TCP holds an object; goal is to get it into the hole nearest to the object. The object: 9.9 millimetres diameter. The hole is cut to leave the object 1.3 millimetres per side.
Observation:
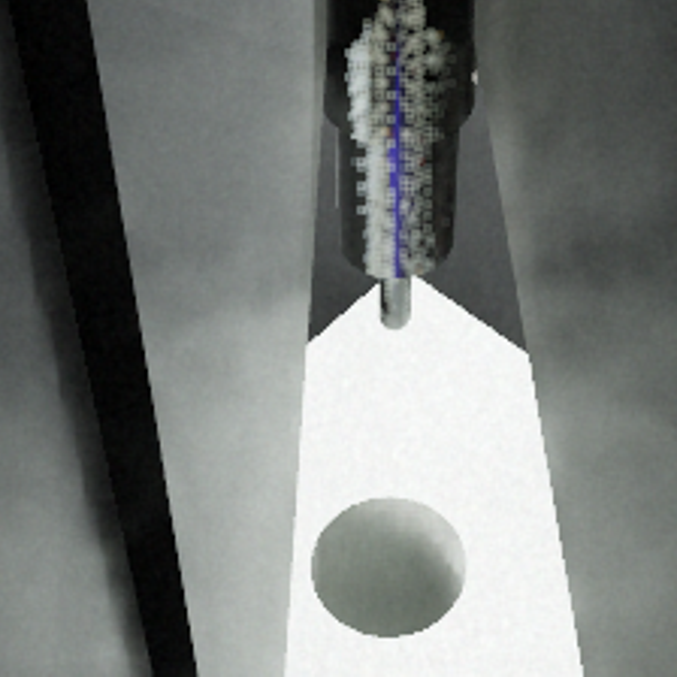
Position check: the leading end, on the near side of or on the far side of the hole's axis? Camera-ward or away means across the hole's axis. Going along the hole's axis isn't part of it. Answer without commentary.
far side
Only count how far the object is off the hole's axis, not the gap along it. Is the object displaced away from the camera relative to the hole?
Yes
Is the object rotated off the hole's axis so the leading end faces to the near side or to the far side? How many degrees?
4 deg to the near side
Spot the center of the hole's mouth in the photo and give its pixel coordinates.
[389, 565]
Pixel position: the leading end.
[394, 325]
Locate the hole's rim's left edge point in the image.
[310, 563]
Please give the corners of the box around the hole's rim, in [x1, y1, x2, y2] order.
[310, 496, 467, 637]
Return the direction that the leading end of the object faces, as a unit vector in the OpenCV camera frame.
[-0.05, 0.75, 0.66]
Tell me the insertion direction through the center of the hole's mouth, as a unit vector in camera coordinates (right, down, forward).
[-0.05, 0.70, 0.71]
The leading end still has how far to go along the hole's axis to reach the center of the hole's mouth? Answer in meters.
0.0242 m
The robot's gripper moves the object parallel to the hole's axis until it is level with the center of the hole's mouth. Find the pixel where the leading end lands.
[389, 506]
